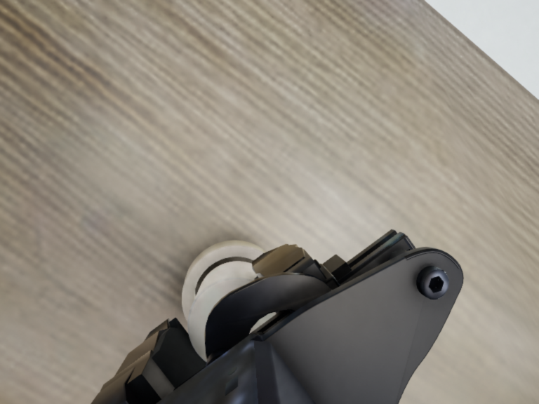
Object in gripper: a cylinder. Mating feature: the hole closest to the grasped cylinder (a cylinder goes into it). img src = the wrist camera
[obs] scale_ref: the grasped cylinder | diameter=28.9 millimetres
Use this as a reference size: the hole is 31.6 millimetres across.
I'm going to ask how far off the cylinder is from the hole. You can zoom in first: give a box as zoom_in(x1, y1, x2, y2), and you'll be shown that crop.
zoom_in(170, 200, 350, 380)
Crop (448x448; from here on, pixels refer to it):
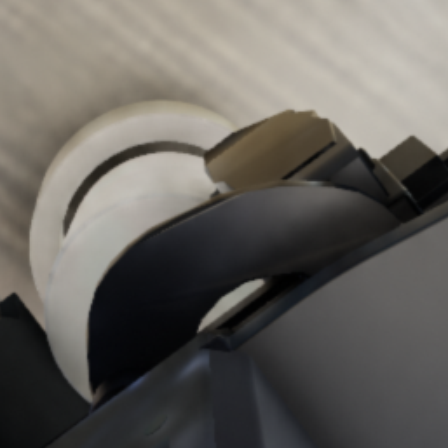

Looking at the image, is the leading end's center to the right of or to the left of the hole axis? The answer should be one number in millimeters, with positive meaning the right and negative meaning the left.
0.0

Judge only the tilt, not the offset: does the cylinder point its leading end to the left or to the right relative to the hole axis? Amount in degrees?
4° right

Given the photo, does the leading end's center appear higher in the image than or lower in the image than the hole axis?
higher

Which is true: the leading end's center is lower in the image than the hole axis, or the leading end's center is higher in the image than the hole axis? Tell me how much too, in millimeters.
1.7 mm higher

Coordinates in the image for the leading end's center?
(168, 250)

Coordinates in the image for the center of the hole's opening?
(164, 244)

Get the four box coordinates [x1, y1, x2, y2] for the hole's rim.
[59, 142, 265, 346]

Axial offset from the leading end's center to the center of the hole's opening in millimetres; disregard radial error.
Can't tell exactly from nearly end-on: about 4 to 23 mm. A look from the side would settle it.

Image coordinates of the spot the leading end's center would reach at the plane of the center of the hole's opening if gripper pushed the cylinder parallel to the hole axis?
(164, 233)
